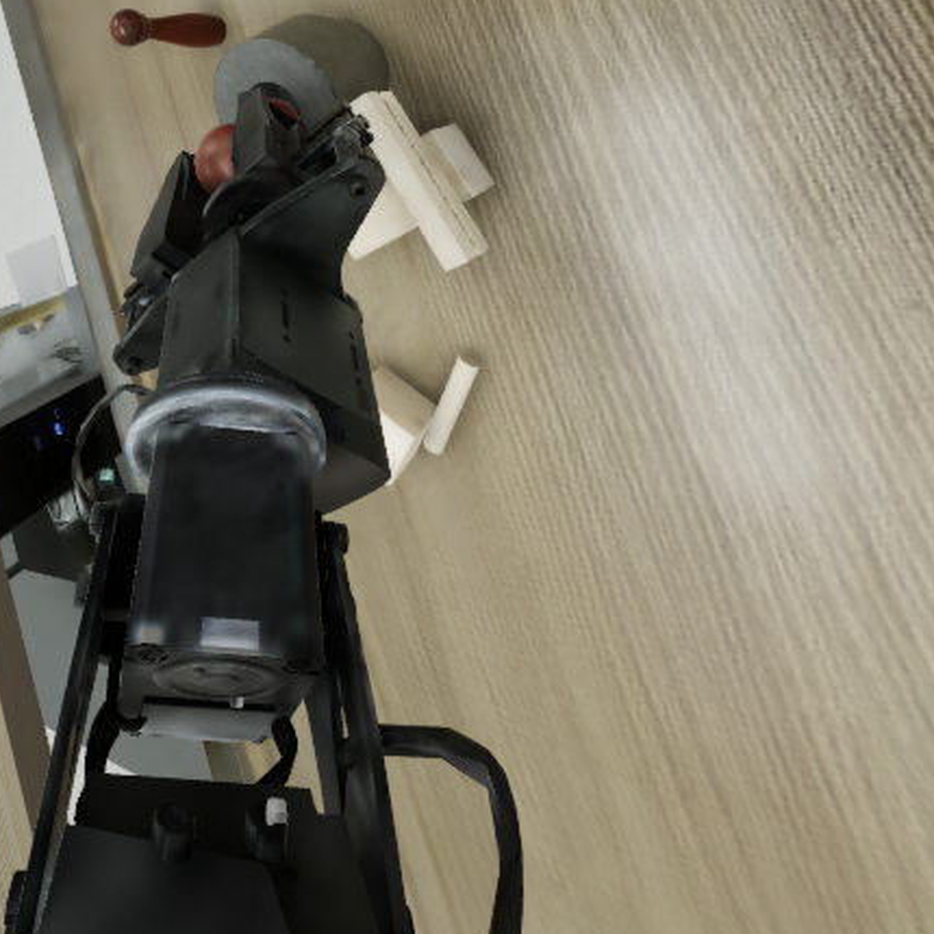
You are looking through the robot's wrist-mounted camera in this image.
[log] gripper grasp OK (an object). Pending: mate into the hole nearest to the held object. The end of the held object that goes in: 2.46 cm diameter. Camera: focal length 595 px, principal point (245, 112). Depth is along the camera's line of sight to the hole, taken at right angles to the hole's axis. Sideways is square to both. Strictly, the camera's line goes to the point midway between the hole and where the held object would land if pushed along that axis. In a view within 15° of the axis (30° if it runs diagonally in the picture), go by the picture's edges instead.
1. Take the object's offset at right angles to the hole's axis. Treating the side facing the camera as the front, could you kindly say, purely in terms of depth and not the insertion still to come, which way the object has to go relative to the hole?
Toward the back
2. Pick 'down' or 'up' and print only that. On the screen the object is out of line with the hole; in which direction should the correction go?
up
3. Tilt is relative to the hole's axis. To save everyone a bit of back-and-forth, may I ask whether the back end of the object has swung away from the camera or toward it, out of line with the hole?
Toward
